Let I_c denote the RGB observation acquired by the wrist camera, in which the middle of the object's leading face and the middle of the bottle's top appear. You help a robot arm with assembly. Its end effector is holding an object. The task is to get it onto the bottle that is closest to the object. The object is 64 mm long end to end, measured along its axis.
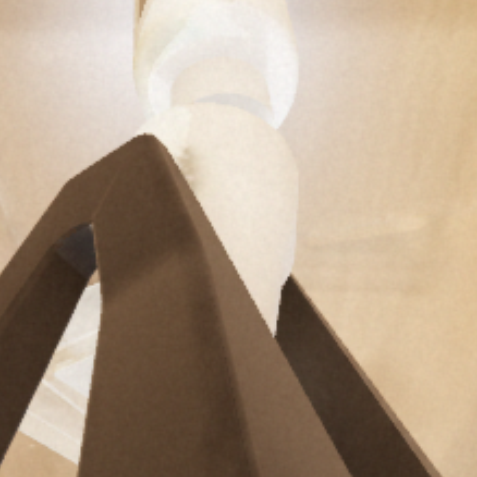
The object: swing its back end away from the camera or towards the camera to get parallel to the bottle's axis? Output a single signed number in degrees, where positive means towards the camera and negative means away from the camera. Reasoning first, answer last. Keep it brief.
Leading end at (211, 168)
10 mm back along its center line: (204, 225)
If it were straight, that would be at (218, 228)
The difference has a component of 4.0 px towards the camera
At about 5.1 px/mm, that's 4.0 / 5.1 = 0.8 mm
Its back end leans asin(0.8 / 10) = 5° that way, so its leading end points away from the camera
Answer: -5
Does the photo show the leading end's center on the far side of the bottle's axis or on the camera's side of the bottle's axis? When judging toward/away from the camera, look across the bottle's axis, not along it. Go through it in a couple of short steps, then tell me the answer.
Leading end at (211, 168), bottle at (223, 132)
Gap along the axis ≈ 8.7 mm
Pushed straight on, it lands at (207, 124)
Its miss has a component of 10.2 px towards the camera
Scale that way ≈ 4.84 px/mm
Offset = 10.2 / 4.84 = 2.1 mm
Answer: camera's side
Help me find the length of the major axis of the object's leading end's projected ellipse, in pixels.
173
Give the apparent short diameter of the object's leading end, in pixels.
127
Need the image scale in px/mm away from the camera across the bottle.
4.8
